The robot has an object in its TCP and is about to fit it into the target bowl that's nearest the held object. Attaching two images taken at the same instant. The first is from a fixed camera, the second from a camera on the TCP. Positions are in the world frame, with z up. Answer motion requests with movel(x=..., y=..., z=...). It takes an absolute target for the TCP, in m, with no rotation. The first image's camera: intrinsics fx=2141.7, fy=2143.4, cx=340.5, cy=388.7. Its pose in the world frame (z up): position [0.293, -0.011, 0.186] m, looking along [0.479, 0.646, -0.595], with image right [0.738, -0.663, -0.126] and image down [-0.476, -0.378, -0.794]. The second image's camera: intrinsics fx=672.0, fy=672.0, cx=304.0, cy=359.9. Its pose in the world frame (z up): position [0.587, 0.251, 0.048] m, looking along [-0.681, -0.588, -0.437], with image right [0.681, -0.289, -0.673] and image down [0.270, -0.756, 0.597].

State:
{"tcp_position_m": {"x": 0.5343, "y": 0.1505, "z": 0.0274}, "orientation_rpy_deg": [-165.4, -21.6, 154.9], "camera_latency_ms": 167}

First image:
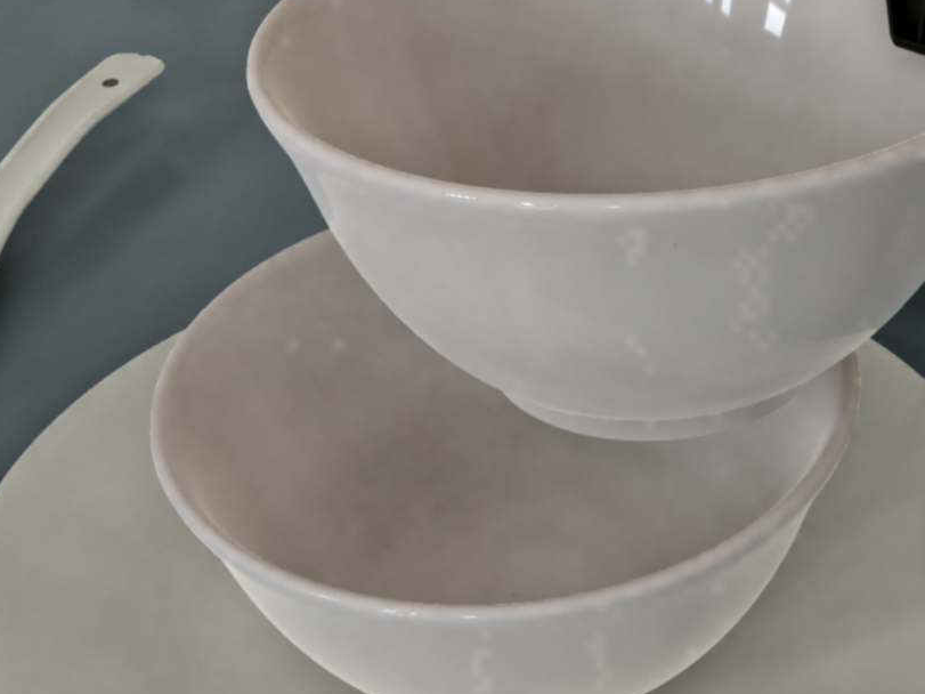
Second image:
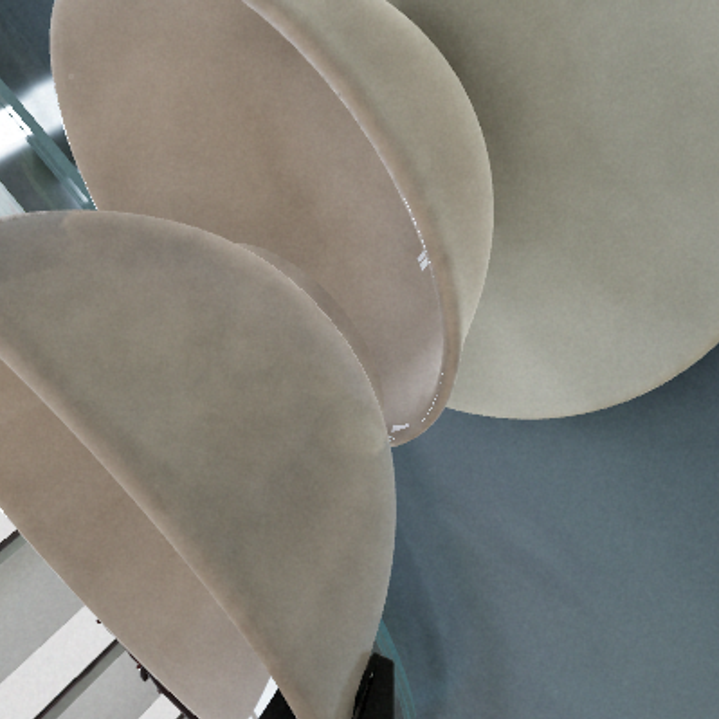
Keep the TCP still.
movel(x=0.5343, y=0.1505, z=0.0274)
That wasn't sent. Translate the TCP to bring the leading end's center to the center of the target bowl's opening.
movel(x=0.5199, y=0.1707, z=0.0220)
